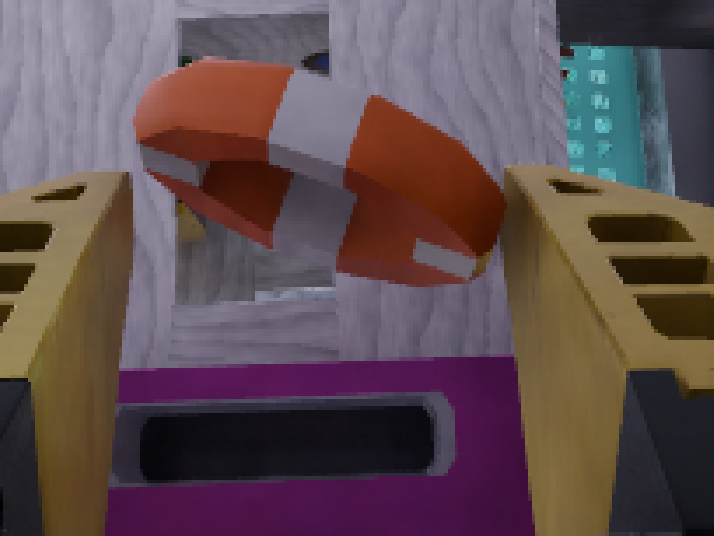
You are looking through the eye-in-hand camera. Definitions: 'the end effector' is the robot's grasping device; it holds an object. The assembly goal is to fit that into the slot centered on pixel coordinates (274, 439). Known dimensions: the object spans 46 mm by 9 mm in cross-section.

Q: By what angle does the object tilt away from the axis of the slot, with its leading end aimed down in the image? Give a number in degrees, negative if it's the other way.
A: 7
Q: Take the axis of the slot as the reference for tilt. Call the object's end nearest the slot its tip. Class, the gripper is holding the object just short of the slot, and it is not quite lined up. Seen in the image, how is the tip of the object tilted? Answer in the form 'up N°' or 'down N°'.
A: down 7°
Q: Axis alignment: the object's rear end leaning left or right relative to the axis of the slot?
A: right
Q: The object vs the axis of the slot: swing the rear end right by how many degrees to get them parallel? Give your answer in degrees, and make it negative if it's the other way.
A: -3
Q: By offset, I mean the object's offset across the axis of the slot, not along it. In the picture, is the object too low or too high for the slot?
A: It's too high in the picture.
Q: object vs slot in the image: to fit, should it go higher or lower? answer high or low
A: low
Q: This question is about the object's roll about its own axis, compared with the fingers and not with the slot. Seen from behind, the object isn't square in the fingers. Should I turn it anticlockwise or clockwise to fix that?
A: anticlockwise
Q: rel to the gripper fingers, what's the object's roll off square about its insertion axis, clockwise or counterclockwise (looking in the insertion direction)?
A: clockwise
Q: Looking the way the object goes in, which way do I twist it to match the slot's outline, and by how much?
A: Counterclockwise, 20°
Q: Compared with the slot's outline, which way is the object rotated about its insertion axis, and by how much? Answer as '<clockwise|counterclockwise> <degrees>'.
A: clockwise 20
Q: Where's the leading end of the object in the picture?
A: [315, 231]
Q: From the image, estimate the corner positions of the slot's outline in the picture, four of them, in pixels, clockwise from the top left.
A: [111, 407], [436, 395], [439, 471], [109, 484]
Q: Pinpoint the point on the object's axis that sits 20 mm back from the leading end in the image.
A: [317, 185]
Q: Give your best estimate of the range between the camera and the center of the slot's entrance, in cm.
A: 23.4 cm
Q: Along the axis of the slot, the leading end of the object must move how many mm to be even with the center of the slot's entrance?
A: Unclear from nearly end-on: probably 6 to 30 mm. A side view would help.
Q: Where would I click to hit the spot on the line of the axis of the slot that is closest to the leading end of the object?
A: [261, 434]
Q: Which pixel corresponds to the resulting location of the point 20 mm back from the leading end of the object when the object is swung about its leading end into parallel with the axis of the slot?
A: [307, 206]
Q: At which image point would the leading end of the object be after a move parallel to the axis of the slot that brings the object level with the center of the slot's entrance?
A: [322, 255]
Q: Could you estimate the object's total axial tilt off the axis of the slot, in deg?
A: 8
